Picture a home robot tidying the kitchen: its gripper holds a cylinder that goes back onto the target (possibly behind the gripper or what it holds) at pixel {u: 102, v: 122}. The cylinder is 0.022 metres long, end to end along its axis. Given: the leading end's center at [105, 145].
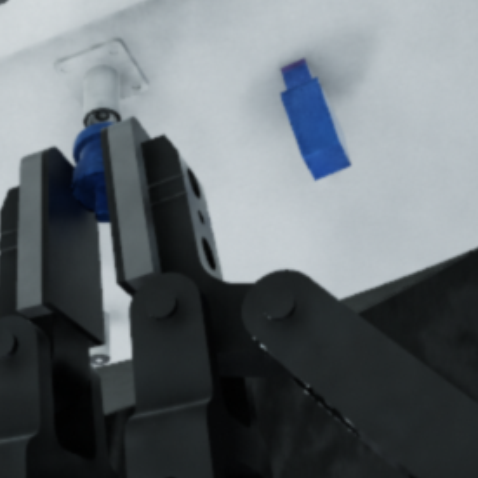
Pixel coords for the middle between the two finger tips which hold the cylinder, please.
[99, 186]

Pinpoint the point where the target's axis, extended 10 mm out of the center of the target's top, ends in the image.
[103, 155]

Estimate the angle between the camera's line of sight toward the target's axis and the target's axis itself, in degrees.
44.9 deg

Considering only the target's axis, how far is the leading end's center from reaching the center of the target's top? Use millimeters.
4.2 mm

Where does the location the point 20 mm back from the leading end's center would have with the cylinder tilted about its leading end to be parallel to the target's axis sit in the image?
[107, 216]

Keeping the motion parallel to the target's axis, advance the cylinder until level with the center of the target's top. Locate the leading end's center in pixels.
[105, 132]

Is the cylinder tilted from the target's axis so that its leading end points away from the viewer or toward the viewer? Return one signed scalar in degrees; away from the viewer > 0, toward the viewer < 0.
5.9

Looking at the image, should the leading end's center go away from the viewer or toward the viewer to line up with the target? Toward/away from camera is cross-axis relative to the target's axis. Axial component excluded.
toward

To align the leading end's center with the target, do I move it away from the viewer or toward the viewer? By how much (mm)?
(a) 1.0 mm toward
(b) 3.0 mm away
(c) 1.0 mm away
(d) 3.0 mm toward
d

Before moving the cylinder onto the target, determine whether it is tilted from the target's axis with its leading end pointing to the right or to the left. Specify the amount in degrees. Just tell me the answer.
right, 1.5 deg
